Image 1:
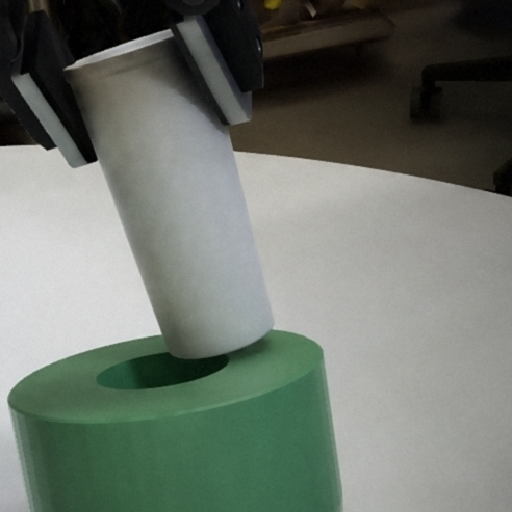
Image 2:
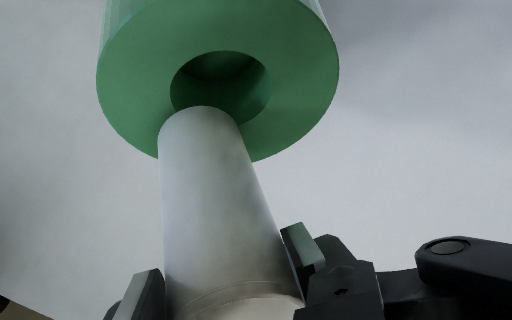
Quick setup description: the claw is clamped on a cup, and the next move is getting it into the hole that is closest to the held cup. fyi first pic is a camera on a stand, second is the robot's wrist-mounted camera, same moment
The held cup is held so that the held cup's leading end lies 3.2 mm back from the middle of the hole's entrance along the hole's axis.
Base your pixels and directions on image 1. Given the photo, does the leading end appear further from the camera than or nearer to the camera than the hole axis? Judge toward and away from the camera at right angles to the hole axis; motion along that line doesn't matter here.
further

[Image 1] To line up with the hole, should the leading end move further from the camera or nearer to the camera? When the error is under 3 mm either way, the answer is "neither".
nearer

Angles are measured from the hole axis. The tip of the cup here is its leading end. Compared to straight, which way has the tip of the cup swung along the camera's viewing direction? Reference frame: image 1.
Away from the camera

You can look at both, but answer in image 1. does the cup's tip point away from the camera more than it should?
yes

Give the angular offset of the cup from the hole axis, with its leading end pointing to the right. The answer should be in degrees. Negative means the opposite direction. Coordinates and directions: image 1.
8

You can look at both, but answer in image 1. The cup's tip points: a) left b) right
b
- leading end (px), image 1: [221, 336]
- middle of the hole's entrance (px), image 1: [161, 369]
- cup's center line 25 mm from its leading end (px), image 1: [194, 247]
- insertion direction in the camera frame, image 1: [0.18, 0.97, 0.17]
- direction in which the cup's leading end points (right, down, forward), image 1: [0.32, 0.92, 0.25]
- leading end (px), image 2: [198, 138]
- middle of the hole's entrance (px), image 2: [221, 92]
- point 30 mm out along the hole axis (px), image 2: [231, 161]
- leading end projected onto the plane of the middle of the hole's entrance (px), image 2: [198, 132]
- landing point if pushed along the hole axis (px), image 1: [223, 348]
